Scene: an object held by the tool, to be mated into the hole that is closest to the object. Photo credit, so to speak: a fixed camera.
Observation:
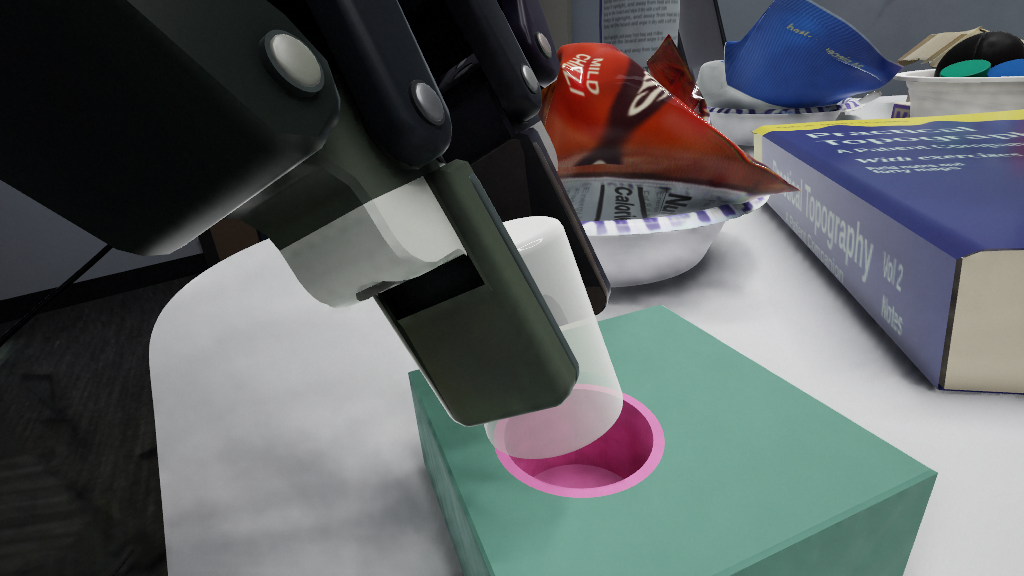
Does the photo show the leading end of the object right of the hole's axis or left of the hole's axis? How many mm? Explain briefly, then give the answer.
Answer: Lower end at (553, 410), hole at (577, 432)
Gap along the axis ≈ 5.3 mm
Pushed straight in, it lands at (554, 432)
Its miss has a component of 22.7 px left
Scale that way ≈ 5.15 px/mm
Offset = 22.7 / 5.15 = 4.4 mm
Final answer: left, 4.4 mm
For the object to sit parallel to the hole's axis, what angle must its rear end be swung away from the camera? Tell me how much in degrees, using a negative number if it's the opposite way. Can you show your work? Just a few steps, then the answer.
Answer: Lower end at (553, 410)
10 mm back along its center line: (539, 366)
If it were straight, that would be at (551, 366)
The difference has a component of 1.4 px away from the camera
At about 2.98 px/mm, that's 1.4 / 2.98 = 0.5 mm
Its rear end leans asin(0.5 / 10) = 3° that way, so its lower end points towards the camera
Final answer: -3
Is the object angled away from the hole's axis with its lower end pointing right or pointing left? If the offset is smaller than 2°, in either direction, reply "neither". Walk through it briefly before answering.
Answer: Lower end at (553, 410)
10 mm back along its center line: (539, 366)
If it were straight, that would be at (551, 366)
The difference has a component of 12.1 px left
At about 5.44 px/mm, that's 12.1 / 5.44 = 2.2 mm
Its rear end leans asin(2.2 / 10) = 13° that way, so its lower end points right
Final answer: right
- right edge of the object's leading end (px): (623, 396)
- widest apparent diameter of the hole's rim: 149 px
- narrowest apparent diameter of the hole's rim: 99 px
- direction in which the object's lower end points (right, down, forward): [0.29, 0.90, 0.33]
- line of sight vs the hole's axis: 50°
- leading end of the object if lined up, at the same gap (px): (576, 410)
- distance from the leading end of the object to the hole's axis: 4.4 mm
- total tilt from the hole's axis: 13°
